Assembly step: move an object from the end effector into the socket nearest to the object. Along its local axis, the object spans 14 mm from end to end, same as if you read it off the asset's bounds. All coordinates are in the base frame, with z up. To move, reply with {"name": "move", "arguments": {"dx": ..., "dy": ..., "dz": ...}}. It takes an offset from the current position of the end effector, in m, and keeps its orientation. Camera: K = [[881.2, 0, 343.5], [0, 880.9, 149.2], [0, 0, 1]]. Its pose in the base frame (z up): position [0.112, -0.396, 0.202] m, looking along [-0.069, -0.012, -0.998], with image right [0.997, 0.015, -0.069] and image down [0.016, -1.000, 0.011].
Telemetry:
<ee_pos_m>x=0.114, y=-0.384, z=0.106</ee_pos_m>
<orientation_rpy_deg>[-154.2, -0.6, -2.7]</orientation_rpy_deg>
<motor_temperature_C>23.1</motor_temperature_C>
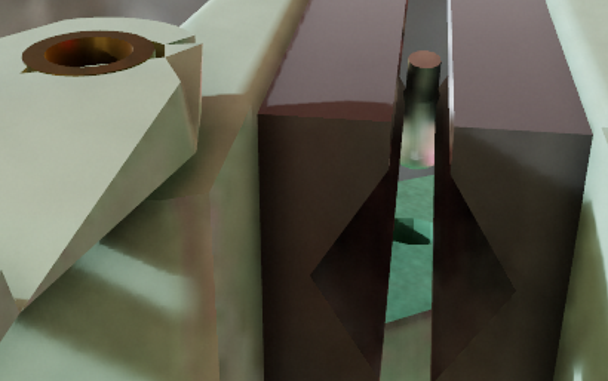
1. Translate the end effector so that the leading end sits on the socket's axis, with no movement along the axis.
{"name": "move", "arguments": {"dx": 0.000, "dy": 0.000, "dz": 0.000}}

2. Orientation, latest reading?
[-154.2, -0.6, -2.7]
